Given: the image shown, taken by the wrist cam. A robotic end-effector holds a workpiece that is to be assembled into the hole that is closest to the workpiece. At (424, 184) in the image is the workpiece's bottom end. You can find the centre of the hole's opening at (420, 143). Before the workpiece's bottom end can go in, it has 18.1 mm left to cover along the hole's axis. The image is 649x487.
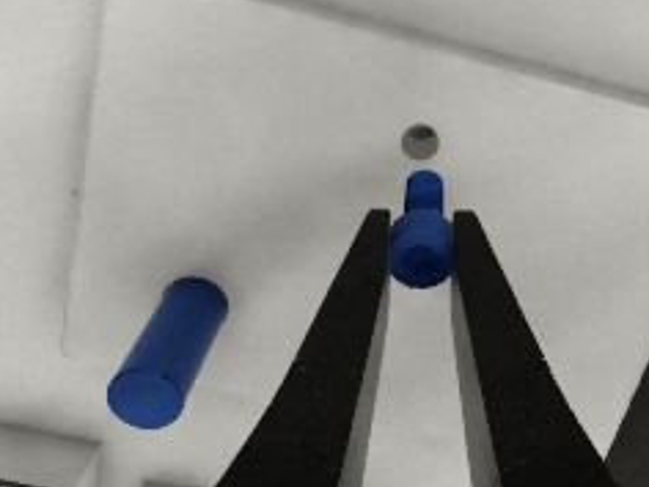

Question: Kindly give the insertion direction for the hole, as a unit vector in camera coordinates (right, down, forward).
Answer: [-0.03, -0.35, 0.94]

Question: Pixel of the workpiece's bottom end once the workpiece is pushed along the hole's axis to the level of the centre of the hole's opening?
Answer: (426, 153)

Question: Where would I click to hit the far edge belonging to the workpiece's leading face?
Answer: (424, 201)

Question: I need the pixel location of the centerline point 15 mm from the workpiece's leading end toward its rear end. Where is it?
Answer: (422, 221)

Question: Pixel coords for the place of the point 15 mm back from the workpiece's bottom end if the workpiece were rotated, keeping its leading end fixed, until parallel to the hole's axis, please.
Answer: (423, 215)

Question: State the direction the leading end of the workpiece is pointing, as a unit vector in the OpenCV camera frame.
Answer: [-0.01, -0.43, 0.90]

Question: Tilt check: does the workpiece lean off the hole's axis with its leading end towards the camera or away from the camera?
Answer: towards

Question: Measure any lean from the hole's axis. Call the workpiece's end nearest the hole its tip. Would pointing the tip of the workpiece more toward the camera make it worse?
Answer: Yes

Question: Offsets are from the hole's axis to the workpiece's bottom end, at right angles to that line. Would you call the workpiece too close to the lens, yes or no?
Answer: No

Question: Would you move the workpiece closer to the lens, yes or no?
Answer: Yes

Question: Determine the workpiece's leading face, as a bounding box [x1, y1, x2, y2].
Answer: [406, 167, 443, 200]

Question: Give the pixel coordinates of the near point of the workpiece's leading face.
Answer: (425, 167)

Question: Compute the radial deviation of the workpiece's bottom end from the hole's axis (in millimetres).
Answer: 3.0
